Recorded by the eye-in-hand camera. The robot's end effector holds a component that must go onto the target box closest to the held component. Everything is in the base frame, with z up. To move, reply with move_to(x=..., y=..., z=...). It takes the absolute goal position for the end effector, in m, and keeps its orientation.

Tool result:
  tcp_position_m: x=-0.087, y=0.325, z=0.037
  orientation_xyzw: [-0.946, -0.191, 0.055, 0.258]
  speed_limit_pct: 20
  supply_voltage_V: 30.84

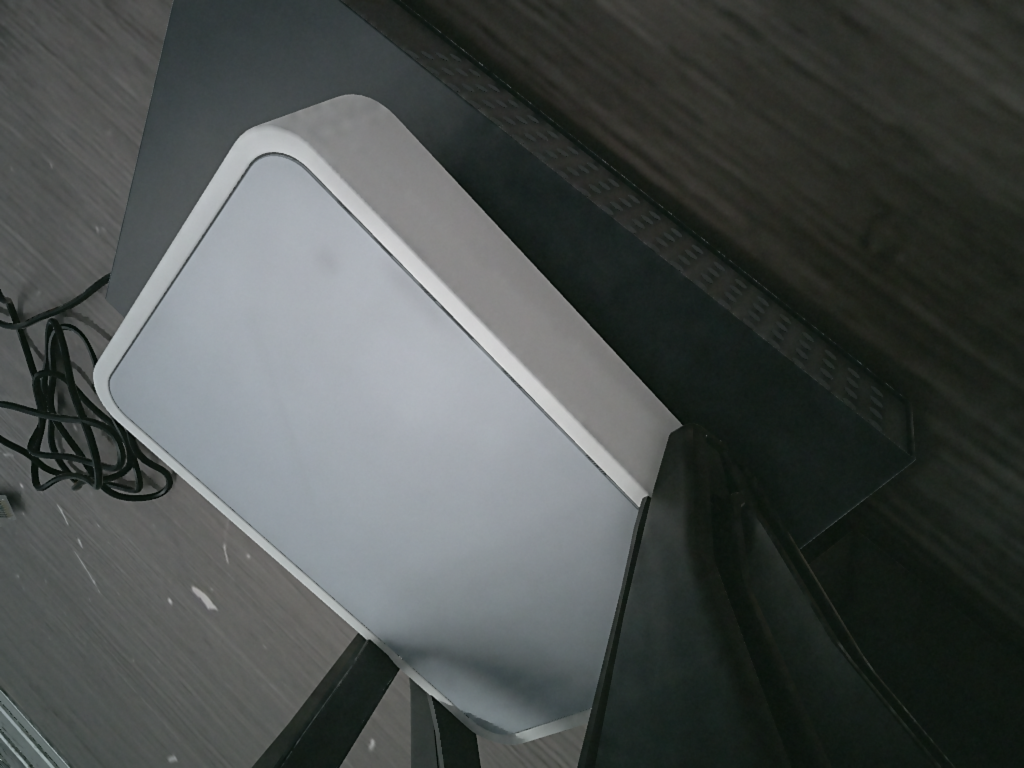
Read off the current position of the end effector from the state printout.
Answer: x=-0.087, y=0.325, z=0.037
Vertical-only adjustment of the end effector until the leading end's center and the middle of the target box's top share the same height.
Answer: move_to(x=-0.087, y=0.325, z=0.025)
